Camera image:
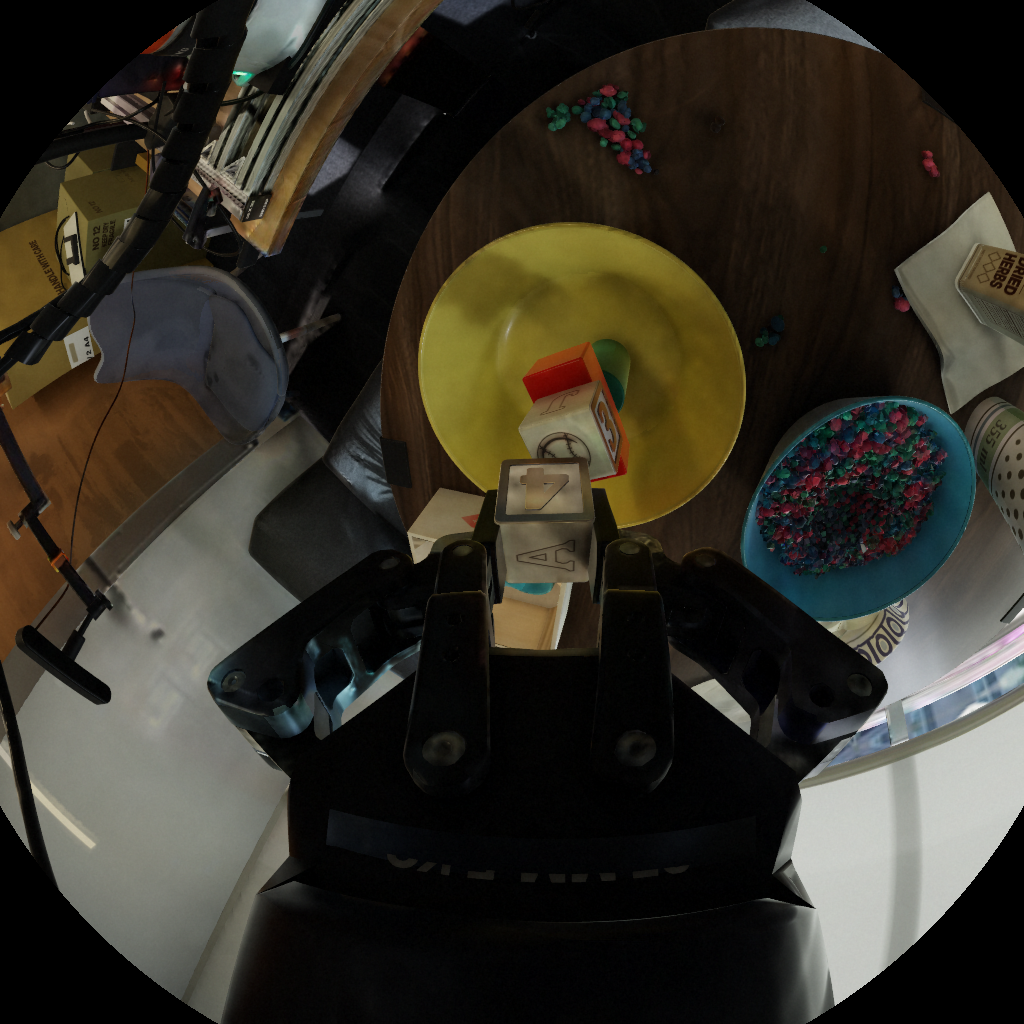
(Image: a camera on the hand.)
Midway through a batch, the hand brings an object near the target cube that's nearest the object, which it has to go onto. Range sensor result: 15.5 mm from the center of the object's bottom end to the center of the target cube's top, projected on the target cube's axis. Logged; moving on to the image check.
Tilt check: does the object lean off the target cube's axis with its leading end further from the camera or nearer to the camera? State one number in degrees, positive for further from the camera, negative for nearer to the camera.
0
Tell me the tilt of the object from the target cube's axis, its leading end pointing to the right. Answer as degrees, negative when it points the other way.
-15
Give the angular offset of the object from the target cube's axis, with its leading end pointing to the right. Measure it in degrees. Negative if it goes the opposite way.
-15
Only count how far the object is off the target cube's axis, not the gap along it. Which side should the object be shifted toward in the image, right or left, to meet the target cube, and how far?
Right, 1.9 mm
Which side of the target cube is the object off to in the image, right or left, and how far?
Left, 1.9 mm
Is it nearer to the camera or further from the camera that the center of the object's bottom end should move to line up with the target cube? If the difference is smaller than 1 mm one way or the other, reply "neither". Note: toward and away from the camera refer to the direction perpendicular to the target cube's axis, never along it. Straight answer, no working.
nearer
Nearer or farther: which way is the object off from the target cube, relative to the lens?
Farther
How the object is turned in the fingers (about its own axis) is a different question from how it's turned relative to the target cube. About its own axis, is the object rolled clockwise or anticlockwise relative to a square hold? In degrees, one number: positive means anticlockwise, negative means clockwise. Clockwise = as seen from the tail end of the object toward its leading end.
+2
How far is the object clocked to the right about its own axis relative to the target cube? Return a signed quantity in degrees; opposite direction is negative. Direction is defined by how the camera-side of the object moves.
+22
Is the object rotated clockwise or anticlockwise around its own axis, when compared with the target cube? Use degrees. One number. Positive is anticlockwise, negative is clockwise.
-22
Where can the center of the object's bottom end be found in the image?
(546, 490)
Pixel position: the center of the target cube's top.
(567, 452)
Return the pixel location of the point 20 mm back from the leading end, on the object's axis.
(546, 530)
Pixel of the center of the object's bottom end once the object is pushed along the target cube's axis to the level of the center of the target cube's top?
(555, 468)
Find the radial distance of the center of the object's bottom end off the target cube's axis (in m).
0.0094
